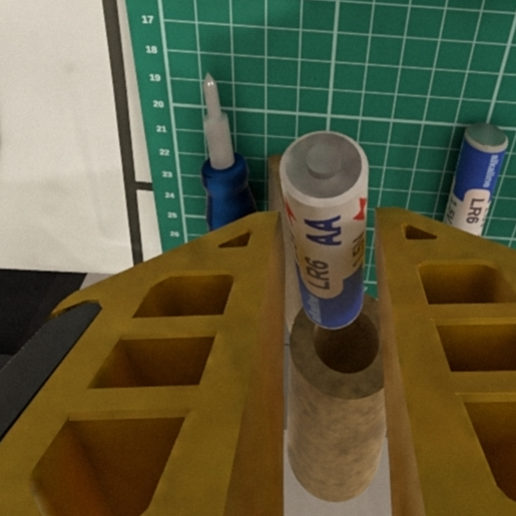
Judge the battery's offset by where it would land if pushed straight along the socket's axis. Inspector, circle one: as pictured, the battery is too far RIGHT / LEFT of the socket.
Left
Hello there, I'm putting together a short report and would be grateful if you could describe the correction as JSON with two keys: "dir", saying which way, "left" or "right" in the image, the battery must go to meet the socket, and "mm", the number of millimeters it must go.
{"dir": "right", "mm": 3.8}
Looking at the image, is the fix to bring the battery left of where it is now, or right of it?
The fix is to bring it right.
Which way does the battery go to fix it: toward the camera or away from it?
Away from the camera, 1.6 mm.
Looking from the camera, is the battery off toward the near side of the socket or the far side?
Near side
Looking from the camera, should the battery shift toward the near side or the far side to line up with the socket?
Far side
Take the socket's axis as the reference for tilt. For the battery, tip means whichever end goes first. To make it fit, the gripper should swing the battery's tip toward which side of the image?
Left
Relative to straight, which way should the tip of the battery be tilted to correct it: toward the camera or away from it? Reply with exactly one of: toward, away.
toward
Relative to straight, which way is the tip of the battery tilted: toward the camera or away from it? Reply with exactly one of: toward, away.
away
